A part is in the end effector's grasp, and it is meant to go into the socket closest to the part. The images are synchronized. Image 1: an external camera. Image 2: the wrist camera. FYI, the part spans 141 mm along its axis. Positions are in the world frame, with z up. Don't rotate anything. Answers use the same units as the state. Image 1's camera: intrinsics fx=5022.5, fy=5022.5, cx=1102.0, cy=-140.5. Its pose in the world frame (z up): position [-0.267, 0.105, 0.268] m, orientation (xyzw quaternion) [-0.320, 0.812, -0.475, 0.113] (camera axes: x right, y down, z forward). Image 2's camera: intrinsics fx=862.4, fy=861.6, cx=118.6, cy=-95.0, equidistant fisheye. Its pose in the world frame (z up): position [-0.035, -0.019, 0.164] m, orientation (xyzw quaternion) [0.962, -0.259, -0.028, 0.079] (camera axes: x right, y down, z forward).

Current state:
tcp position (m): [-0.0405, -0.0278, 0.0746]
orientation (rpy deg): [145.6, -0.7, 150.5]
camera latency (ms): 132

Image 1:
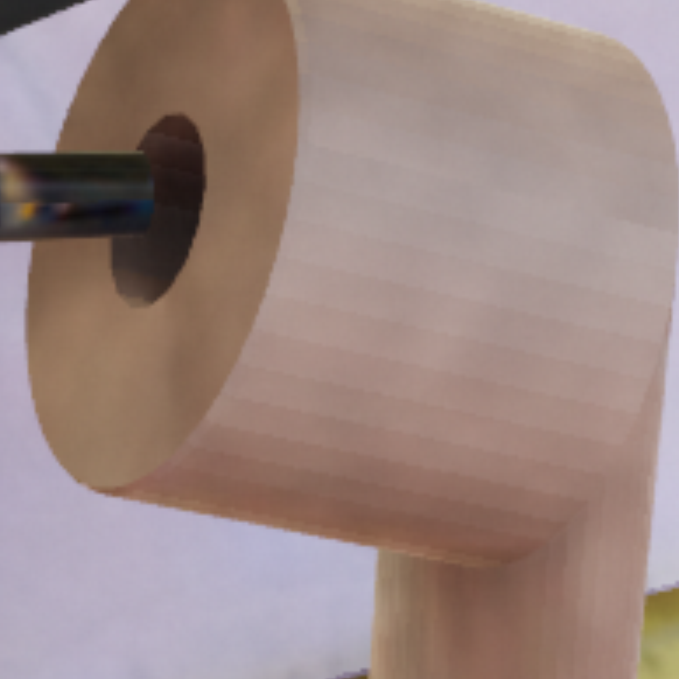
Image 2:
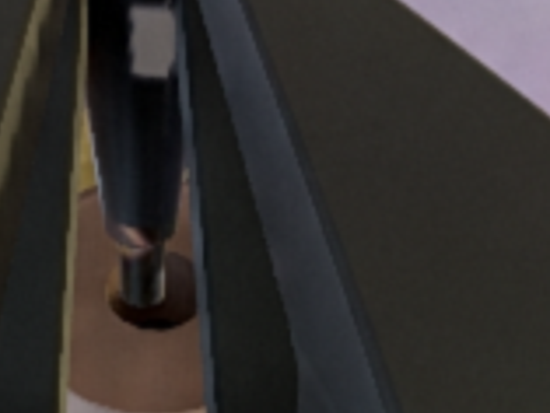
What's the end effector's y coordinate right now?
-0.0278
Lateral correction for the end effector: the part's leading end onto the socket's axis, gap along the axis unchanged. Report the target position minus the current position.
[0.0020, -0.0001, -0.0018]
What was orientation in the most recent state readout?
[145.6, -0.7, 150.5]
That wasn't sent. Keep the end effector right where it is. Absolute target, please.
[-0.0405, -0.0278, 0.0746]
